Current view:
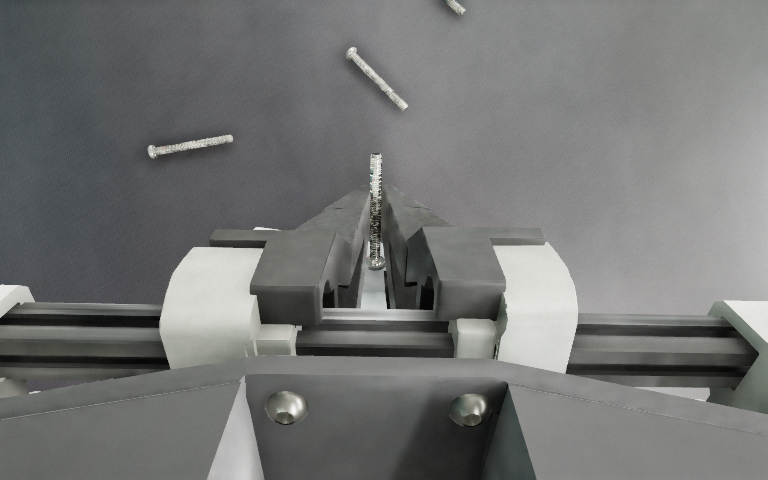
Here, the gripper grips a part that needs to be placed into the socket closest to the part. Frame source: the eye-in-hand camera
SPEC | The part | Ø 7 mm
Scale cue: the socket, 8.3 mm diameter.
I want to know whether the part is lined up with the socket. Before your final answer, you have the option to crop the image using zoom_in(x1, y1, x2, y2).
zoom_in(300, 180, 440, 320)
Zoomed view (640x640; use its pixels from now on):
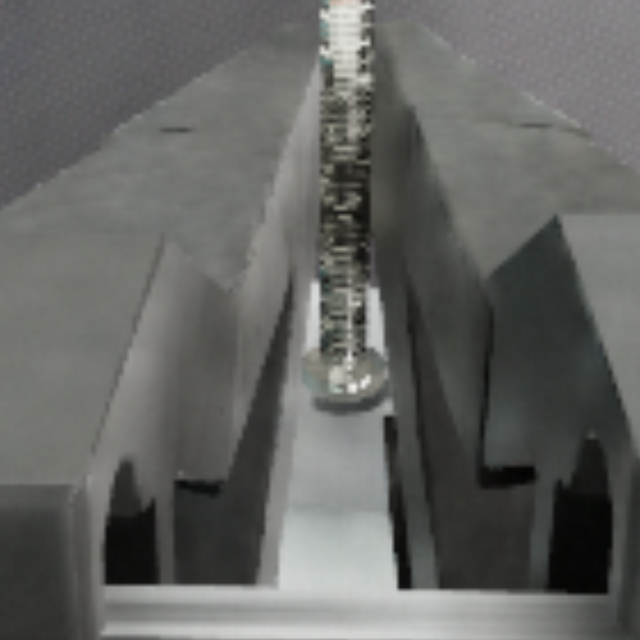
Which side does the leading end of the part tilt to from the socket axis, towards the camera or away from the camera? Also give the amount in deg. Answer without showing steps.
Towards, 1°
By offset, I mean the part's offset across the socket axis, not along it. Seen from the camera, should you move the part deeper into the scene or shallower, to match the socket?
Deeper
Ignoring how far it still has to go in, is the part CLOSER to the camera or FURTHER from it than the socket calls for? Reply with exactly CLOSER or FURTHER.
CLOSER
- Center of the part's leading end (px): [342, 389]
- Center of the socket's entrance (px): [342, 388]
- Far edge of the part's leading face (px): [342, 368]
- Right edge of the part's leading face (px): [385, 390]
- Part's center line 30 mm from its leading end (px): [347, 44]
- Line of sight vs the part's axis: 60°
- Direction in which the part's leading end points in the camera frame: [-0.02, 0.89, 0.46]
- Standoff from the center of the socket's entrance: 2 mm
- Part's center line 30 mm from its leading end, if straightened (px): [346, 47]
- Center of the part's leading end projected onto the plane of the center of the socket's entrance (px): [342, 413]
